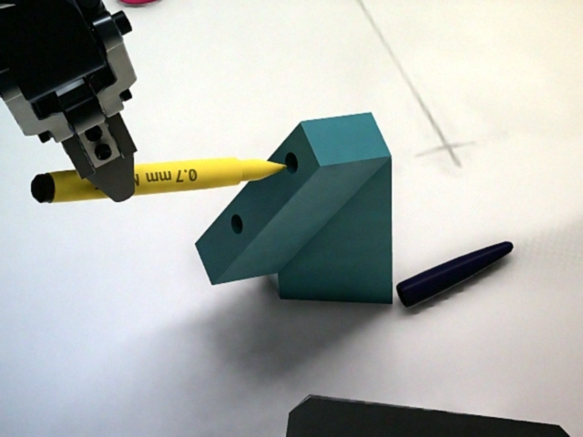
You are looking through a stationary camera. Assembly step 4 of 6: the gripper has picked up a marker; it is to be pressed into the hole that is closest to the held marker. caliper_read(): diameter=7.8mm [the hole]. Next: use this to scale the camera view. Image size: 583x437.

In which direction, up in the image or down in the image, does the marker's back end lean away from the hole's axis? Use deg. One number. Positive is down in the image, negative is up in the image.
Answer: -3
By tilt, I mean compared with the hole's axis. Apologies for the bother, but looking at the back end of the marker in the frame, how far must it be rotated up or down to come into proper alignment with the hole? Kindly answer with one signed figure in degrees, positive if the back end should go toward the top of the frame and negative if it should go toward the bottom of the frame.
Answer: -3°
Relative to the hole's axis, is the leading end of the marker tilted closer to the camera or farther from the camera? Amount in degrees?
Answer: closer, 1 degree
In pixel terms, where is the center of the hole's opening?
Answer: (291, 163)
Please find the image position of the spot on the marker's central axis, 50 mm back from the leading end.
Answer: (166, 177)
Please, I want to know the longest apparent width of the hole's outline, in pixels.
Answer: 22 px
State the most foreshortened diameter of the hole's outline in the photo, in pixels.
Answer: 12 px
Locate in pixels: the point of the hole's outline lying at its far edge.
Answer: (285, 163)
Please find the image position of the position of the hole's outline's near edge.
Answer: (297, 162)
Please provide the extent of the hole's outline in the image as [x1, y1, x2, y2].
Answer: [285, 152, 297, 173]
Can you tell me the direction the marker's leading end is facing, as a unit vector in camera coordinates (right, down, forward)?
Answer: [0.83, -0.09, 0.55]
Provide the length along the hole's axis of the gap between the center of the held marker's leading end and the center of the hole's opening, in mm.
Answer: 1 mm
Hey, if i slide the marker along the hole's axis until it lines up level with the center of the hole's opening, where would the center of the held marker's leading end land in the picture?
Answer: (289, 166)
